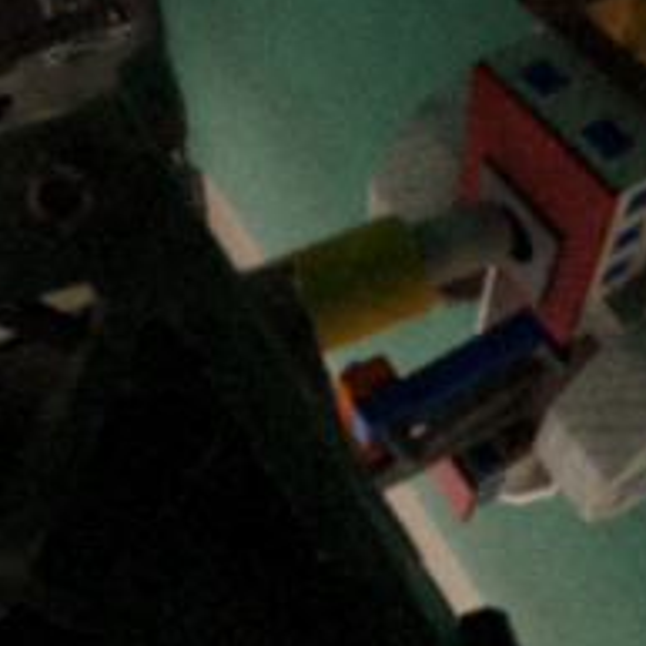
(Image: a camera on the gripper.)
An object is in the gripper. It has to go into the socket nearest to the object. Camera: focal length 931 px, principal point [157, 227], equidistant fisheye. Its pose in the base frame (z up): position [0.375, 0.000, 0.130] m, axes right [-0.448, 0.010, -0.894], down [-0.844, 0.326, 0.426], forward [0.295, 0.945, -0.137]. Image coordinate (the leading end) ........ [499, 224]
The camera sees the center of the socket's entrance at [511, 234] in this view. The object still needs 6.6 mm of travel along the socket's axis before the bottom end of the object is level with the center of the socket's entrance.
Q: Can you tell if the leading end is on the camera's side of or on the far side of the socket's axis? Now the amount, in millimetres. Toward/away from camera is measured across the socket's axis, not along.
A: Camera's side, 10.1 mm
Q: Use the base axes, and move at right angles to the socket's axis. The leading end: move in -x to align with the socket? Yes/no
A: Yes
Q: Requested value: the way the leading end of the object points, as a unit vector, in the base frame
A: [-0.12, -0.13, -0.98]
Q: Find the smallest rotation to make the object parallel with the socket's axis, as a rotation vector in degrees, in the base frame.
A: [7, -7, 0]
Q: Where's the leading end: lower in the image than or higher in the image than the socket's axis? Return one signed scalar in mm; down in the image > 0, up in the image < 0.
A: -3.0
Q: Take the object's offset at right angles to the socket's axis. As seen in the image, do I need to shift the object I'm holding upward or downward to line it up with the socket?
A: downward
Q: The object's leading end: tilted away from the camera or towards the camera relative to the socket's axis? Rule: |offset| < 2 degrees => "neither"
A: Towards
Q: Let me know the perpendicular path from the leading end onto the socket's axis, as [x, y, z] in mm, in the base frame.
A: [-1.7, 10.4, 0.0]
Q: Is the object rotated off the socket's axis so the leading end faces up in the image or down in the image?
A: Down
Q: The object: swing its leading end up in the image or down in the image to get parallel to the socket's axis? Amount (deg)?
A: Up, 6 degrees
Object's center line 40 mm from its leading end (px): [327, 295]
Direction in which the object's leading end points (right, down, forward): [0.93, -0.36, -0.02]
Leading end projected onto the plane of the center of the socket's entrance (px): [523, 211]
